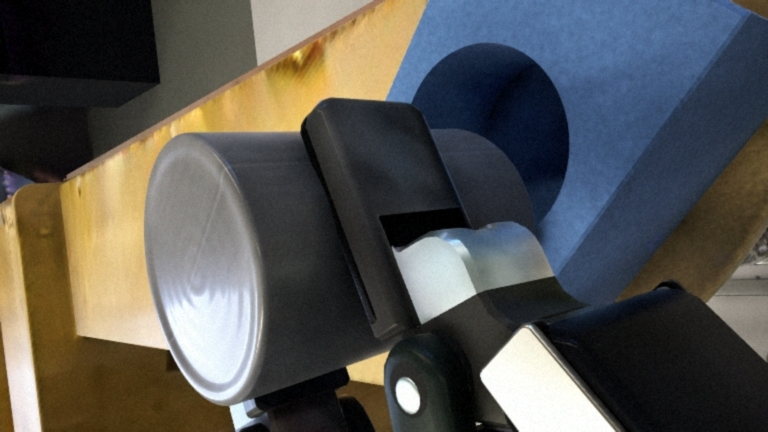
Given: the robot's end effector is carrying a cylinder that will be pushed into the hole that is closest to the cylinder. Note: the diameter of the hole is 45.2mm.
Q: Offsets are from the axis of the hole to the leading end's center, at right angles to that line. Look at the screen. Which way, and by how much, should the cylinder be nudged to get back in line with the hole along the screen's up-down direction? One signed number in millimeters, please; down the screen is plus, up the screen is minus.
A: -17.0 mm

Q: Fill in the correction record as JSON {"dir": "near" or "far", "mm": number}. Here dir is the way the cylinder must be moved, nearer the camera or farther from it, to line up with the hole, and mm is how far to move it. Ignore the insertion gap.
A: {"dir": "near", "mm": 6.5}

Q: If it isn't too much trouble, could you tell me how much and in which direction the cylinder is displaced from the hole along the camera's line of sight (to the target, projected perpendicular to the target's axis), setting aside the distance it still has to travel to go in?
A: 6.5 mm away from the camera

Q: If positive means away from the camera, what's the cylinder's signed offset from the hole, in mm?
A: +6.5 mm
